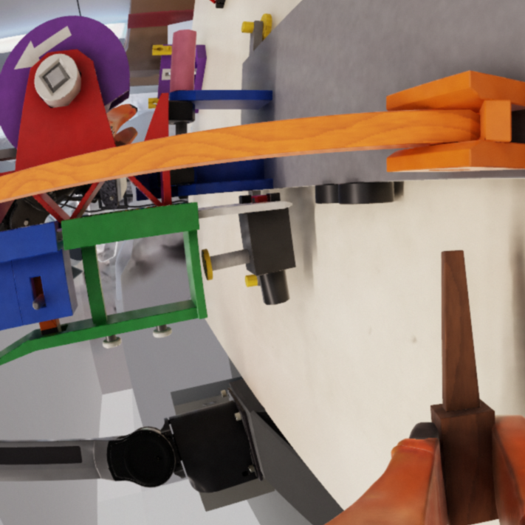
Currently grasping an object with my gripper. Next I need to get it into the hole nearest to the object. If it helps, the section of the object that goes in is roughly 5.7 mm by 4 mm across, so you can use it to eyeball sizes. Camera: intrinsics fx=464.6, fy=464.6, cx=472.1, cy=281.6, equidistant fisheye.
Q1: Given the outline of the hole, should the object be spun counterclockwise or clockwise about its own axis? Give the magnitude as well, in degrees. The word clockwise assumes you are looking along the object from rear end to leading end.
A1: 15° counterclockwise
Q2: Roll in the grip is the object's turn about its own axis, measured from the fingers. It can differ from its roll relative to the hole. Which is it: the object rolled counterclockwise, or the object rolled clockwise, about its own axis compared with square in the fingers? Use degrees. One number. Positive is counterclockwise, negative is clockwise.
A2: -15
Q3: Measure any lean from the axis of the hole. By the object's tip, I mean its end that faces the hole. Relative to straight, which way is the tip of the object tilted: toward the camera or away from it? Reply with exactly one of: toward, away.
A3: away
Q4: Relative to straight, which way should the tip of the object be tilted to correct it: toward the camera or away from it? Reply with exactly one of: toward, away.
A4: toward
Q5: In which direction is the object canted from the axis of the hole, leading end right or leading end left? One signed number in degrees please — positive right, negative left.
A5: -1
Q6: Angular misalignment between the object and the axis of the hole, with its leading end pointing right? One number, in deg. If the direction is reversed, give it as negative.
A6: -1
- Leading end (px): [452, 250]
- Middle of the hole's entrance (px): [448, 169]
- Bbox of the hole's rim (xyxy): [430, 168, 467, 170]
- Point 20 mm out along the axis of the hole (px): [451, 251]
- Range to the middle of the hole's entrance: 11.3 cm
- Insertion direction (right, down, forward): [-0.03, -0.98, -0.21]
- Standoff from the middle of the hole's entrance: 19.9 mm
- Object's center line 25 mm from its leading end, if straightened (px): [455, 346]
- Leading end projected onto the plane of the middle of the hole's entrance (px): [449, 169]
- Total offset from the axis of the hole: 0.4 mm
